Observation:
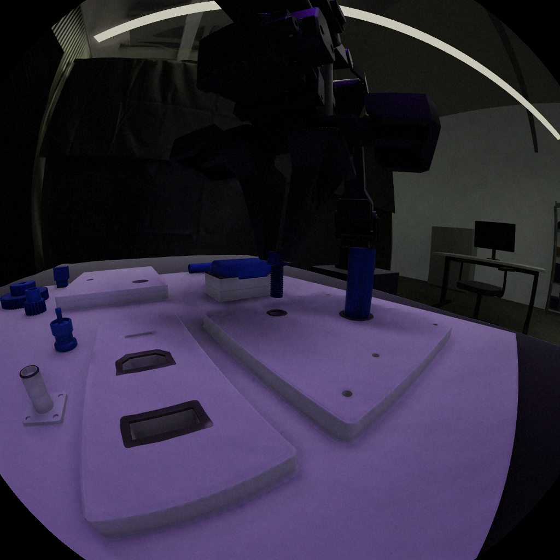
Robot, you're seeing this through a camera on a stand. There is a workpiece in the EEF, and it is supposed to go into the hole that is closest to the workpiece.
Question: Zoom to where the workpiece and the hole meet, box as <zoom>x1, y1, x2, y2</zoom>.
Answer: <zoom>210, 230, 320, 340</zoom>
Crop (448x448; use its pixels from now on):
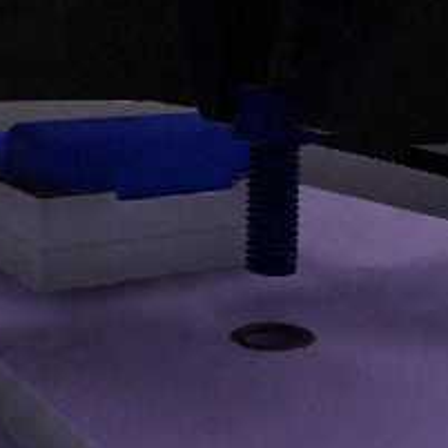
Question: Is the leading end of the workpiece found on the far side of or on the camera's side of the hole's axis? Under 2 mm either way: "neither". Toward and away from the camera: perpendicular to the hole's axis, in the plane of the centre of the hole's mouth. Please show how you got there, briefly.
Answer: Lower end at (271, 271), hole at (273, 336)
Gap along the axis ≈ 7.7 mm
Pushed straight in, it lands at (270, 318)
Its miss has a component of 18.1 px away from the camera
Scale that way ≈ 2.02 px/mm
Offset = 18.1 / 2.02 = 9.0 mm
Final answer: Far side
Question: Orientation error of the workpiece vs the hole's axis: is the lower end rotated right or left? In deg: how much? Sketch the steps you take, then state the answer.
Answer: Lower end at (271, 271)
20 mm back along its center line: (276, 143)
If it were straight, that would be at (273, 143)
The difference has a component of 3.1 px right
At about 6.56 px/mm, that's 3.1 / 6.56 = 0.5 mm
Its rear end leans asin(0.5 / 20) = 1° that way, so its lower end points left
Final answer: Left, 1°
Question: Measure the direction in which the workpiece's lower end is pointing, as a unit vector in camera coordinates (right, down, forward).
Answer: [-0.05, 0.98, 0.17]
